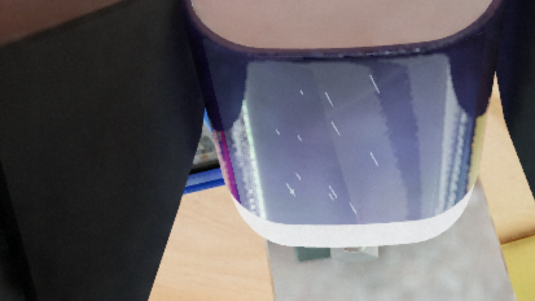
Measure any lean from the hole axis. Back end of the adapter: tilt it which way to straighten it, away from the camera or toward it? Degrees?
Toward the camera, 10.5°

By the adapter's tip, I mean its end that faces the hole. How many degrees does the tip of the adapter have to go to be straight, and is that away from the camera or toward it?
10.5°, away from the camera

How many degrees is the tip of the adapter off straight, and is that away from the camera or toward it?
10.5°, toward the camera

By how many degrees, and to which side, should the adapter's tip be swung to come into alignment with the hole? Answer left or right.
6.0 degrees, left

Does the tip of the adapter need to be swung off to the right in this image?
No.

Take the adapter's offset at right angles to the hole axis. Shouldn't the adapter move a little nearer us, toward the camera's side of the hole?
No

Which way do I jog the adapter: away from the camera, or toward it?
away

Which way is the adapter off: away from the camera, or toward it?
toward

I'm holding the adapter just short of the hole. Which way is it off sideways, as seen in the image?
Right.

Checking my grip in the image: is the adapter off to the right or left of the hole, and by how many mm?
Right, 6.1 mm

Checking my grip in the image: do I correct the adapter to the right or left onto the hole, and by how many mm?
Left, 6.1 mm

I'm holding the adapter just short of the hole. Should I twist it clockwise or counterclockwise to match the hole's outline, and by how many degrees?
Counterclockwise, 10.0 degrees.

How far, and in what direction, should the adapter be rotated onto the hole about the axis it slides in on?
10.0 degrees counterclockwise
